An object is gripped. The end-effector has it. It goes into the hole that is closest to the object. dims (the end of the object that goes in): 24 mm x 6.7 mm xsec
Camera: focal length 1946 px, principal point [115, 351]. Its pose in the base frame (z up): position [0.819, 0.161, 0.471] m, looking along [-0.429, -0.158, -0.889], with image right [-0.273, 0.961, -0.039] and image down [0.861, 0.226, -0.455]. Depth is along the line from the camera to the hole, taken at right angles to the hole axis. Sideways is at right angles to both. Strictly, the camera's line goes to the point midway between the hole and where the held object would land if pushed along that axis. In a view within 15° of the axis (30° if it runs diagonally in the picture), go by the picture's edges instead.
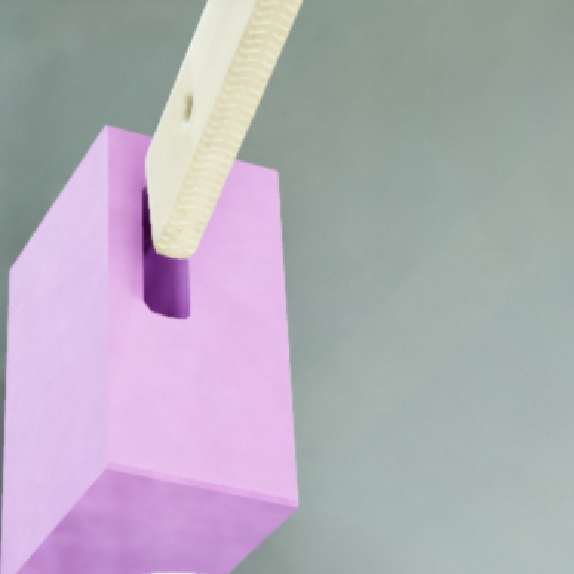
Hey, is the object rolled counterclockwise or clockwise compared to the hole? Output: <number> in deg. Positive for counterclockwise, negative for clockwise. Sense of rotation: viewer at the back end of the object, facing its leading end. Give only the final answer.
-1.4

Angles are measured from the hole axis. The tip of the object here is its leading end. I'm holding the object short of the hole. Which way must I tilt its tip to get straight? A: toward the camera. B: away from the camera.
B

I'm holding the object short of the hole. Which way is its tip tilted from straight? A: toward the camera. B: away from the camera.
A

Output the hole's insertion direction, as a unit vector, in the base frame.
[0.20, -0.39, -0.90]

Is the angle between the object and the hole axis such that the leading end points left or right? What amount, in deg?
Right, 10.0°

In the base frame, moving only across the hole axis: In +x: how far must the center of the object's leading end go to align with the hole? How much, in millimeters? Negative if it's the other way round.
-0.5

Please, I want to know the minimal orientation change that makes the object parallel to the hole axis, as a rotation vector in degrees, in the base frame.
[-7, 8, -5]

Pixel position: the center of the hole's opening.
[165, 250]

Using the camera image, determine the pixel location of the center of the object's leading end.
[165, 213]

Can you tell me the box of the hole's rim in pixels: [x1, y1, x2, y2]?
[141, 181, 190, 322]

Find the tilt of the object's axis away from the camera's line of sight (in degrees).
51.4°

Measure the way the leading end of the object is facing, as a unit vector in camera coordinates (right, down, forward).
[-0.30, 0.67, 0.68]

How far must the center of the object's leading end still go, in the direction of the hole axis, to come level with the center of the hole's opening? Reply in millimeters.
8.5 mm

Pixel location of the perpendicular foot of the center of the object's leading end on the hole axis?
[188, 221]

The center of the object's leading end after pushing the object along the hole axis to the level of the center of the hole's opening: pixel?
[143, 243]
